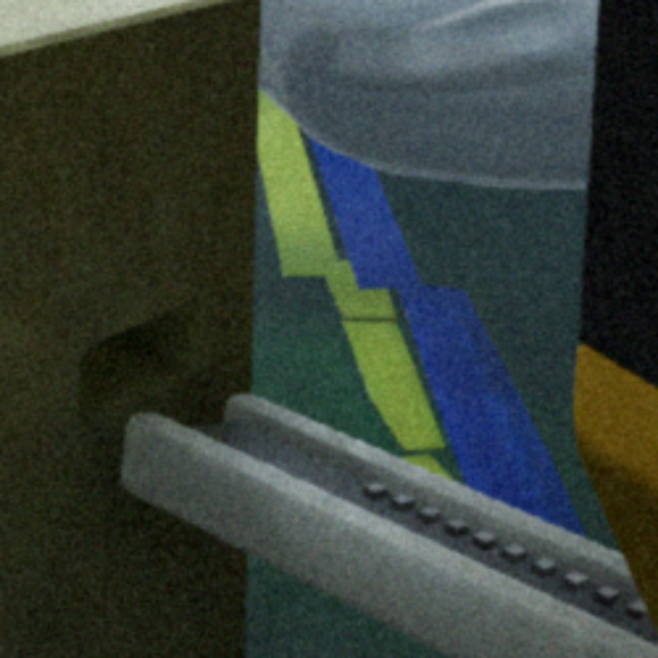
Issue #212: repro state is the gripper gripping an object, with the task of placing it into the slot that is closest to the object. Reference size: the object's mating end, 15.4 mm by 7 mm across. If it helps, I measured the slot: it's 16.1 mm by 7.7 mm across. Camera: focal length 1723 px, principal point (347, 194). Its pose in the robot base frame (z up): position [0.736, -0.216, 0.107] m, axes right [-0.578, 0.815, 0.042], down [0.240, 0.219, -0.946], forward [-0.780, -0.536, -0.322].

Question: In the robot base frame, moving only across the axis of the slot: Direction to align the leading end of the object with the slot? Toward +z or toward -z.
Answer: +z

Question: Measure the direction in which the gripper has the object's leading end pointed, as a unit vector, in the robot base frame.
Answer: [-0.12, -0.99, -0.02]

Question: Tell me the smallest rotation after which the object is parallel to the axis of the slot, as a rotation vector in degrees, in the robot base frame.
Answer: [-1, 0, 7]

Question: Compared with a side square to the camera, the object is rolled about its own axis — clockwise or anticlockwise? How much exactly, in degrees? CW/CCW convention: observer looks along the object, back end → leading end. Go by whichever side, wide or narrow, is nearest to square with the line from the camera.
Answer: anticlockwise, 26°

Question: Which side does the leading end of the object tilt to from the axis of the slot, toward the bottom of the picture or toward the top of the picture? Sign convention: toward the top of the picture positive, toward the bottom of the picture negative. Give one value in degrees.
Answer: 3

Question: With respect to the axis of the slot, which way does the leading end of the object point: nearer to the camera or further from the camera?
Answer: further

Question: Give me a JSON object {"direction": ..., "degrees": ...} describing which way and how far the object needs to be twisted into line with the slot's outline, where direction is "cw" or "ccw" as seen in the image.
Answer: {"direction": "ccw", "degrees": 10}

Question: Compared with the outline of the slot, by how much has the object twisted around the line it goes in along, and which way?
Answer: Clockwise, 10°.
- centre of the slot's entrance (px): (142, 361)
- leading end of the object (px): (182, 436)
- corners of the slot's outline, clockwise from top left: (79, 350), (200, 296), (199, 372), (80, 431)
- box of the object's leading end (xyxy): [110, 386, 248, 489]
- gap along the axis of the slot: 6 mm
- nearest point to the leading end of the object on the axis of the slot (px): (197, 381)
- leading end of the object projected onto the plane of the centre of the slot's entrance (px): (127, 415)
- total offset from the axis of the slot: 5 mm
